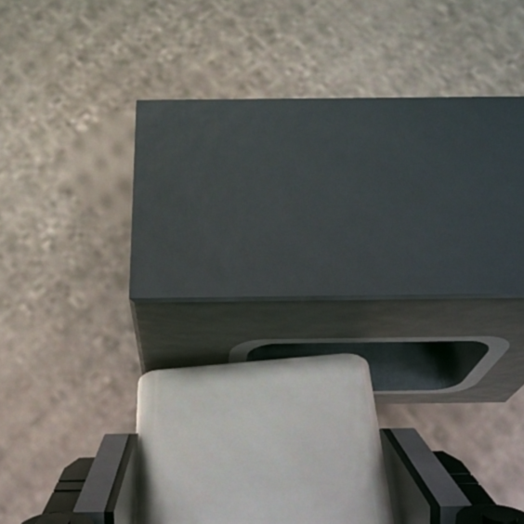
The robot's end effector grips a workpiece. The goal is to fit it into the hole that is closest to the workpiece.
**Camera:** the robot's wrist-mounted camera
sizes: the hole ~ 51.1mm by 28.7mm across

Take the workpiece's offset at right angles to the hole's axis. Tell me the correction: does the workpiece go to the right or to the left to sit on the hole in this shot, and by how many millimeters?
To the right, 23.6 millimeters
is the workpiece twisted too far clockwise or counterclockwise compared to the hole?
counterclockwise
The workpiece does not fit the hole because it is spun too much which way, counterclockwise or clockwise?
counterclockwise
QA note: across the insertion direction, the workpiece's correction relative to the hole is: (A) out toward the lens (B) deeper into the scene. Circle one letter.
A
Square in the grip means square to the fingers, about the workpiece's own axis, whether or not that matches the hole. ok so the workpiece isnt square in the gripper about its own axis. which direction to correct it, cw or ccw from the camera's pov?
cw
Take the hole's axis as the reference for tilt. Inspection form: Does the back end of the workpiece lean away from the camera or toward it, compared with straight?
The back end leans 5° toward the camera.
